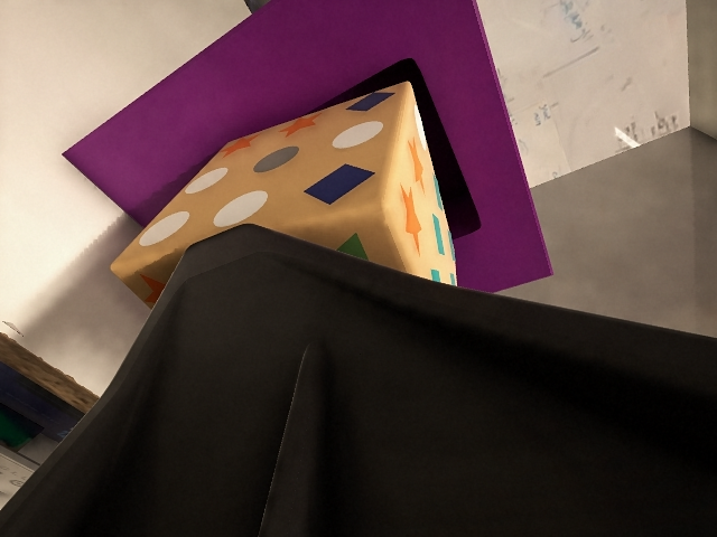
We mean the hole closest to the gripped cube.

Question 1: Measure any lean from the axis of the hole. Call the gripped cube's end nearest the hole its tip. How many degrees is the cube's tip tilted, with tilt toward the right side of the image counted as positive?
5°

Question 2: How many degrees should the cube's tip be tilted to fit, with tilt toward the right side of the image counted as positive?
-5°

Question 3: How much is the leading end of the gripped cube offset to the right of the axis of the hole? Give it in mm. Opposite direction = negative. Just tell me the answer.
-5.2

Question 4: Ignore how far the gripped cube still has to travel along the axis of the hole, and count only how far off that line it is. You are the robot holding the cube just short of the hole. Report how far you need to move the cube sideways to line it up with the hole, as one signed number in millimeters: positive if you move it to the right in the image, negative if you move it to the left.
+5.2 mm

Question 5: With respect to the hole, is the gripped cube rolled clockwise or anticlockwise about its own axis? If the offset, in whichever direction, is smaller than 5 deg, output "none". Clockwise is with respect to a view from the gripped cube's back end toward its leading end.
clockwise

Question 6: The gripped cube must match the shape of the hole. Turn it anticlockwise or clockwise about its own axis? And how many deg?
anticlockwise, 8 deg
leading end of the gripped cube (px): [347, 198]
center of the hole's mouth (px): [364, 194]
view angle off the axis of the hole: 31 deg
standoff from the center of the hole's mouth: 2.7 mm
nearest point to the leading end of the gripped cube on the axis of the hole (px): [363, 198]
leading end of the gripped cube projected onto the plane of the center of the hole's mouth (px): [348, 193]
